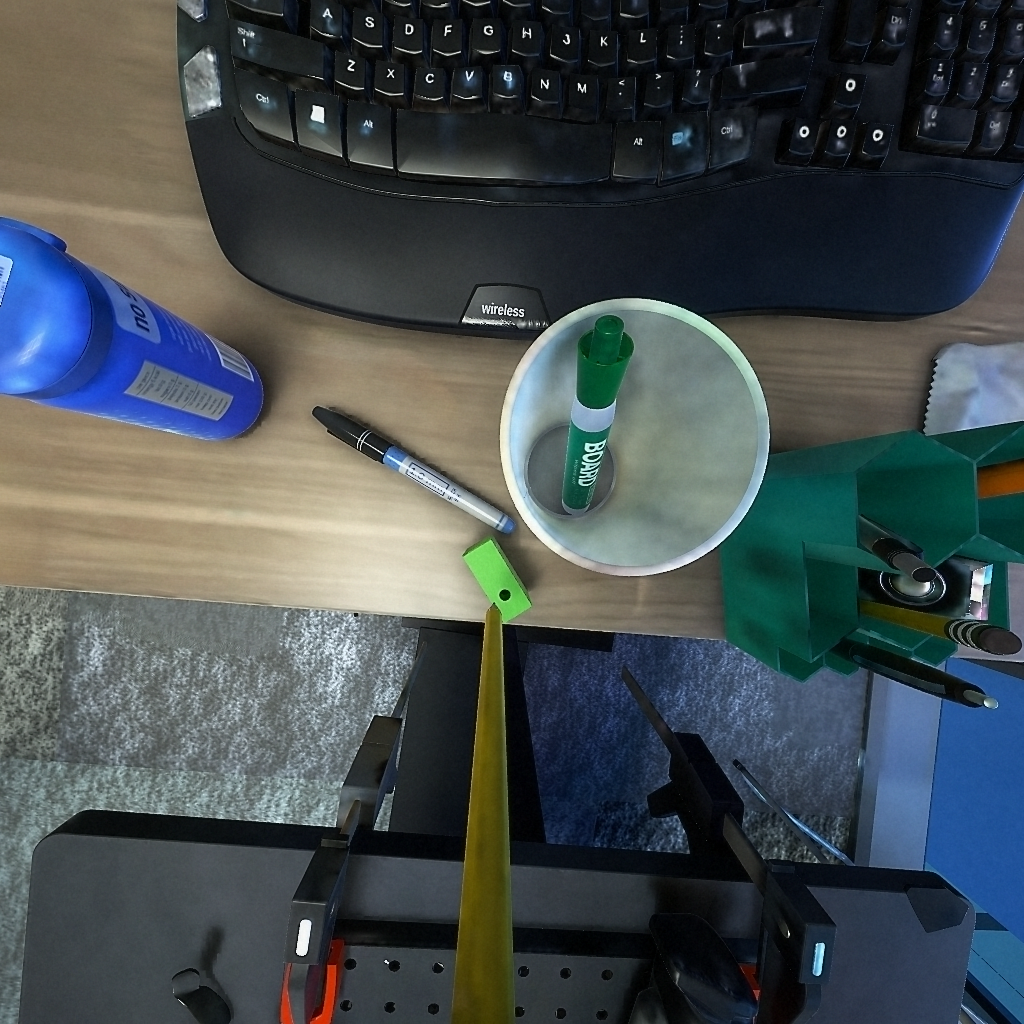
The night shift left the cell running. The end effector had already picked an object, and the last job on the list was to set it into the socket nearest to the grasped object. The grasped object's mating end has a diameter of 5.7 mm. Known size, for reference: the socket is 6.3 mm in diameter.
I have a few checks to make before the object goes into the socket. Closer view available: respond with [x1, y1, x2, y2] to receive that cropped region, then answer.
[420, 560, 520, 660]
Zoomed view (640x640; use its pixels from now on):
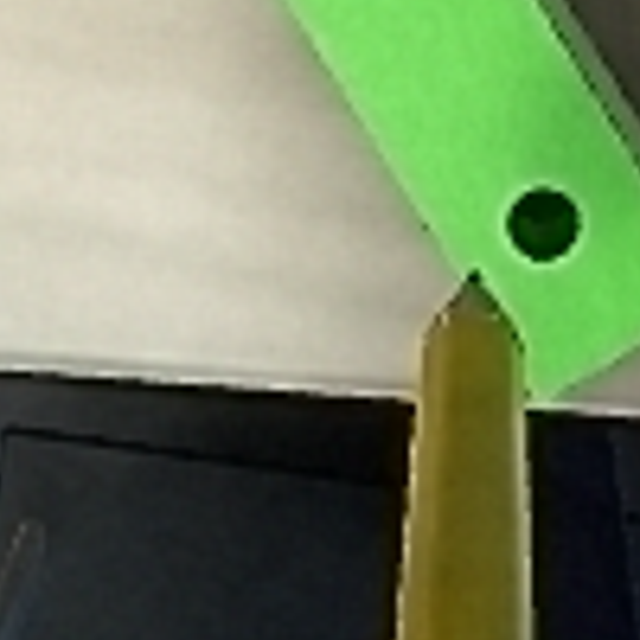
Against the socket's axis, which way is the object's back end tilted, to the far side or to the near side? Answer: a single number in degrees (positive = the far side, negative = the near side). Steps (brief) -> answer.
Leading end at (474, 273)
50 mm back along its center line: (466, 589)
If it were straight, that would be at (464, 531)
The difference has a component of 58.2 px to the far side
At about 17.53 px/mm, that's 58.2 / 17.53 = 3.3 mm
Its back end leans asin(3.3 / 50) = 4° that way, so its leading end points to the near side
Answer: +4
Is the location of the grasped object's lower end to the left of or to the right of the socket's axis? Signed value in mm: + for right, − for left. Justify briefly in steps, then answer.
Leading end at (474, 273), socket at (543, 224)
Gap along the axis ≈ 14.2 mm
Pushed straight in, it lands at (476, 225)
Its miss has a component of 67.5 px left
Scale that way ≈ 11.65 px/mm
Offset = 67.5 / 11.65 = 5.8 mm
Answer: -5.8
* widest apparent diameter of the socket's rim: 74 px
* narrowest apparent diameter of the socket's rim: 72 px
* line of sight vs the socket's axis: 15°
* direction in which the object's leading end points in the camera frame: [-0.04, -0.09, 0.99]
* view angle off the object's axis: 20°
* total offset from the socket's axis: 5.8 mm
